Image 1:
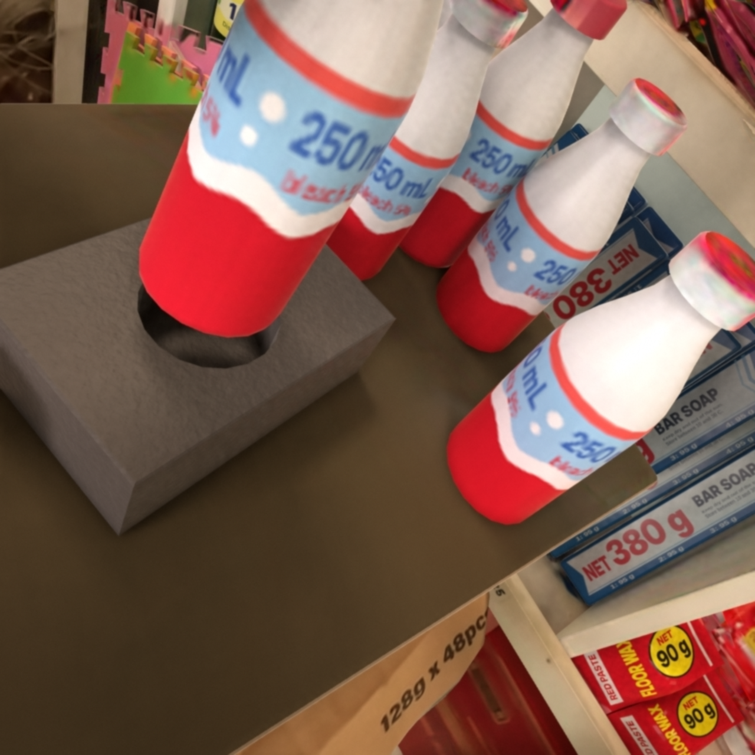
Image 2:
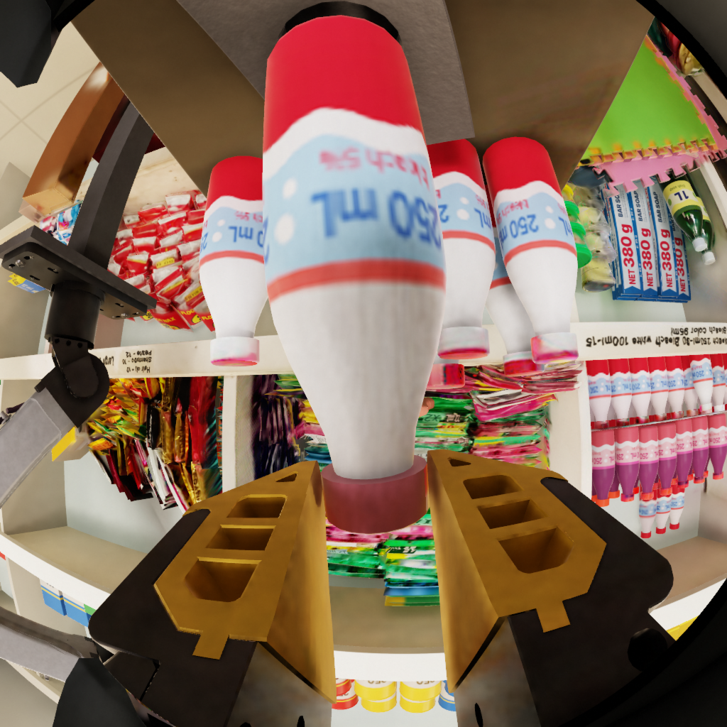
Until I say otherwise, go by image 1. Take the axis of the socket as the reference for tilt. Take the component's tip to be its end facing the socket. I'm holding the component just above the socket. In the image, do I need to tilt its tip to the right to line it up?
Yes
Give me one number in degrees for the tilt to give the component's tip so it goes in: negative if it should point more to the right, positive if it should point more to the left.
-7°
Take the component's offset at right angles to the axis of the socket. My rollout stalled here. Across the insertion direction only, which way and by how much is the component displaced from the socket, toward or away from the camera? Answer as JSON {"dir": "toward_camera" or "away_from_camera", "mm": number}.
{"dir": "toward_camera", "mm": 2.5}
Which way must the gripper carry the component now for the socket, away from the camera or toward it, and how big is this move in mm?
Away from the camera, 2.5 mm.
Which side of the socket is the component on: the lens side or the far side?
the lens side
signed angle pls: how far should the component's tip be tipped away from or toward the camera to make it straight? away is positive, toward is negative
+10°
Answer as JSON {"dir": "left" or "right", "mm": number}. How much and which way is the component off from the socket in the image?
{"dir": "left", "mm": 2.9}
